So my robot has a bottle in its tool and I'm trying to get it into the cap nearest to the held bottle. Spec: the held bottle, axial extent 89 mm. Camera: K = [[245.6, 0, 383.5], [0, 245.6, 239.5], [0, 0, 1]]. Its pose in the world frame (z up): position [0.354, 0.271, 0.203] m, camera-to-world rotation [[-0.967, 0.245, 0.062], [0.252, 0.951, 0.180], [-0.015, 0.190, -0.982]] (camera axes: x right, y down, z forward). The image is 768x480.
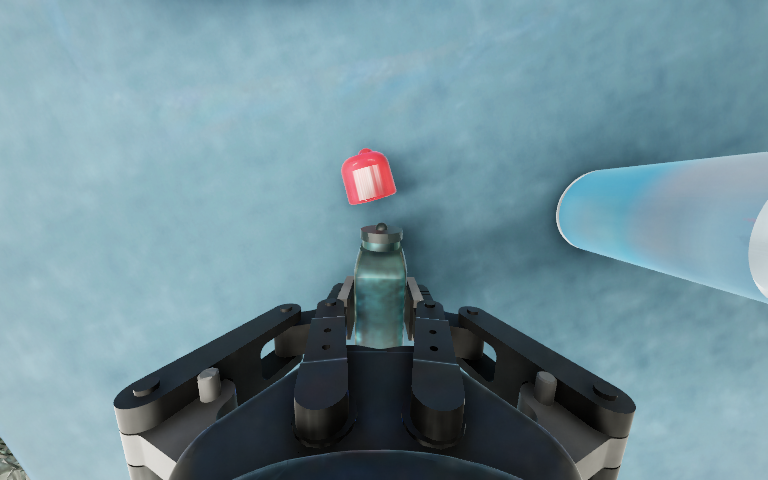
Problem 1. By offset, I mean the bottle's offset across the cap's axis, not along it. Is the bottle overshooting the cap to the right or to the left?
right

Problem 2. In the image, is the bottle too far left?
No

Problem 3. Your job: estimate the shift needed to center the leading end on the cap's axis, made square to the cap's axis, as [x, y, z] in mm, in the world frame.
[1.8, -0.7, -11.0]

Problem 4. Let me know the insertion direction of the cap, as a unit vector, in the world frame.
[0.00, -1.00, 0.07]

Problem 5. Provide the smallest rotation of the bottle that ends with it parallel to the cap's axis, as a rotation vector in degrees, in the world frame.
[1, 1, 16]

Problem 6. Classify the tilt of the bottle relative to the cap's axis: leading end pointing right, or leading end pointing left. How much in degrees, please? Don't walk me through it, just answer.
right, 16°
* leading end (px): (381, 222)
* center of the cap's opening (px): (373, 198)
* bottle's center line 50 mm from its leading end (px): (380, 302)
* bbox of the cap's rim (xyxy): [353, 193, 393, 204]
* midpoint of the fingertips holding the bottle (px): (380, 294)
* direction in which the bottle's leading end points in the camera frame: [0.02, -0.96, -0.27]
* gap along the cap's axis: 13.1 mm
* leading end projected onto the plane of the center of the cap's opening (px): (375, 199)
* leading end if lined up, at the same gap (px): (379, 219)
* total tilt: 16°
